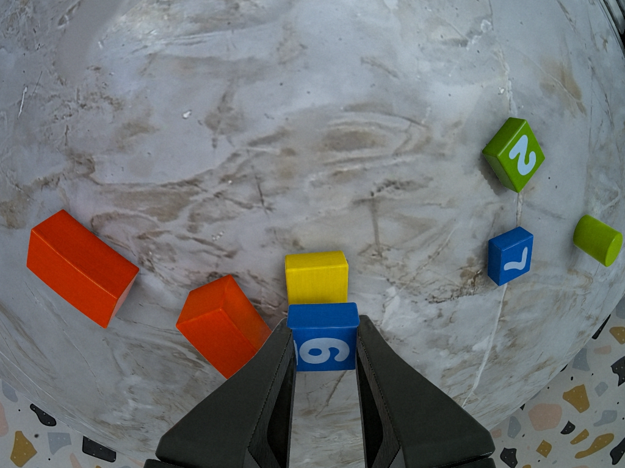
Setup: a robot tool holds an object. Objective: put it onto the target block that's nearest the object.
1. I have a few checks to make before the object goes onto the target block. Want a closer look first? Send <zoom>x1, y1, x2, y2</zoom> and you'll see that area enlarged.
<zoom>250, 220, 400, 370</zoom>
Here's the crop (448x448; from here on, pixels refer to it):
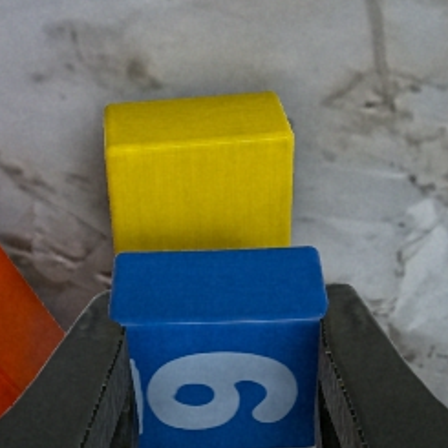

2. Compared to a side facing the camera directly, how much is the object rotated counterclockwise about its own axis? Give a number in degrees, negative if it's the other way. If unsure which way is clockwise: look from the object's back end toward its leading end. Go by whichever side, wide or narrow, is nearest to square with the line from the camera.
0

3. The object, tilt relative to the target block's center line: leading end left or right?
Right

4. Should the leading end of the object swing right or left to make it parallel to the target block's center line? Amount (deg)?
6° left

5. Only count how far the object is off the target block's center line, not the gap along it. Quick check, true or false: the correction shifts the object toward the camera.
True

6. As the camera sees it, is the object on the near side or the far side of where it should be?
the far side

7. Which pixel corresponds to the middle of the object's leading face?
(218, 317)

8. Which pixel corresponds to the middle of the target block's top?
(203, 219)

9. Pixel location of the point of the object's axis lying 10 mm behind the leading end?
(219, 367)

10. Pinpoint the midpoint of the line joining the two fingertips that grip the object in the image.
(218, 316)

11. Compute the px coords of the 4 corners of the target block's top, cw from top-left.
(104, 150), (296, 134), (290, 277), (119, 293)

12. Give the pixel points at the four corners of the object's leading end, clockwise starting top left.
(113, 247), (318, 241), (309, 375), (130, 381)

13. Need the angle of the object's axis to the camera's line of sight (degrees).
45

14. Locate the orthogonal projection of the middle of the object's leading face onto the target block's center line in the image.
(216, 287)
